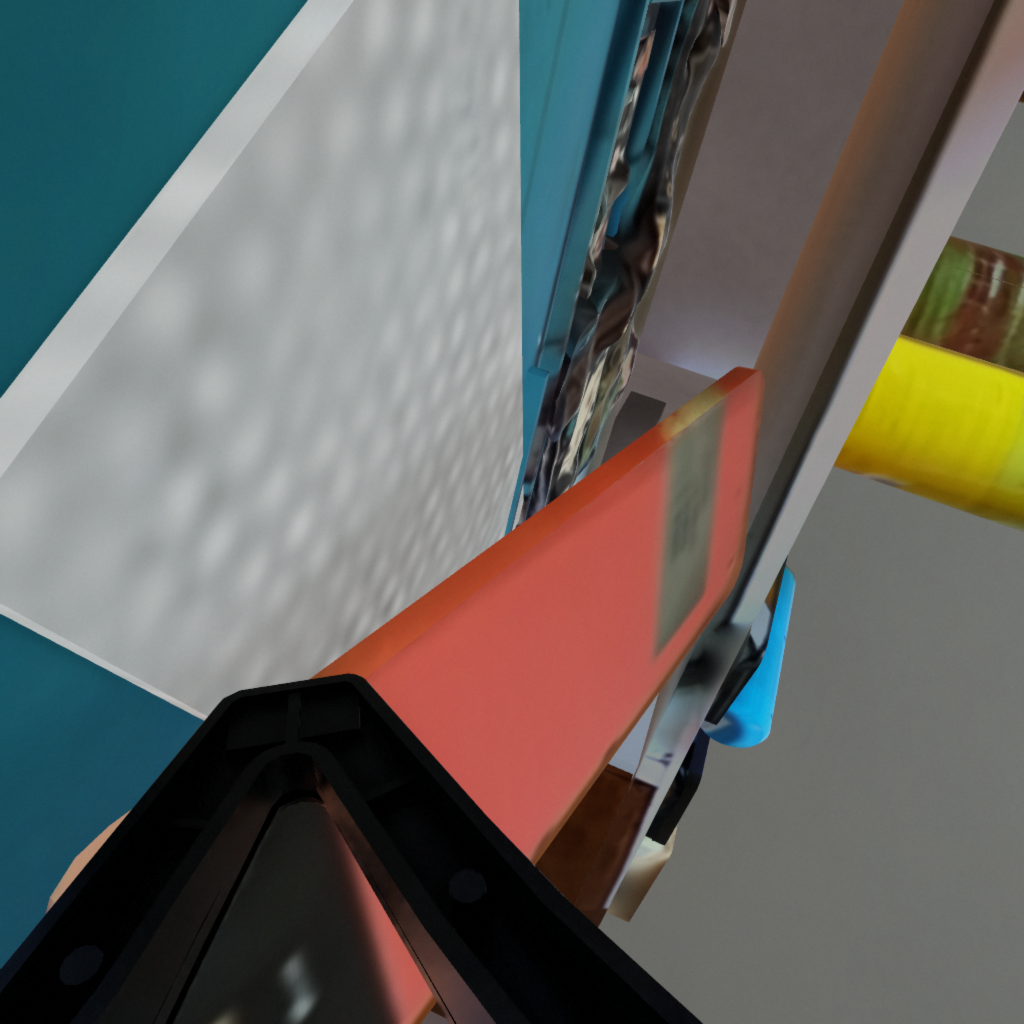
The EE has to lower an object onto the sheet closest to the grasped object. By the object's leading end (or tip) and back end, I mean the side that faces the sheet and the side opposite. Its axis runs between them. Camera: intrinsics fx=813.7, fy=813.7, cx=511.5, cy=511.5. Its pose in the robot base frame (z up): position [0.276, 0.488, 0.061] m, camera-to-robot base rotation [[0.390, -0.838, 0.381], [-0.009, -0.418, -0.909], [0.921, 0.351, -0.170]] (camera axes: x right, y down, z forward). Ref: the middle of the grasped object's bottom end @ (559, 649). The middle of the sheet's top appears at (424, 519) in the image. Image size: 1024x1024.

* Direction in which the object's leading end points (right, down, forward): [-0.82, -0.28, 0.49]
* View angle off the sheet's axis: 74.7°
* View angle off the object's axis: 66.8°
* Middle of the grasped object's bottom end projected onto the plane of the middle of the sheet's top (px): (397, 583)
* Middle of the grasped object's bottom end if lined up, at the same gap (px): (585, 582)
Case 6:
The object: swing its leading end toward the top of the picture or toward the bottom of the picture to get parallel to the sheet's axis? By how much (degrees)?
Up, 0.3°
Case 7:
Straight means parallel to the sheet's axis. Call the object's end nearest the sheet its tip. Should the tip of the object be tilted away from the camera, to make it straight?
No
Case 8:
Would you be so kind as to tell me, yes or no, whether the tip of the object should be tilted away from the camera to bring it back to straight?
No
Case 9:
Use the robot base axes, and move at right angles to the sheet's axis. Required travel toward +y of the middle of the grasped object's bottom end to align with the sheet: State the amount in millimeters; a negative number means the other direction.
3.1
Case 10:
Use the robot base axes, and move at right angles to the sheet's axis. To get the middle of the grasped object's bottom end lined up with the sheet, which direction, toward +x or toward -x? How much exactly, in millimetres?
+x, 12.0 mm
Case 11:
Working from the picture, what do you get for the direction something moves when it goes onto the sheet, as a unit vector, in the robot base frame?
[0.00, 0.00, -1.00]
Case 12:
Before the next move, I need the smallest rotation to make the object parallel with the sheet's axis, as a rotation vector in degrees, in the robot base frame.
[19, 6, 0]
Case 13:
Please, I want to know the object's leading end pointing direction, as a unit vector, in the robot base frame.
[0.10, -0.33, -0.94]
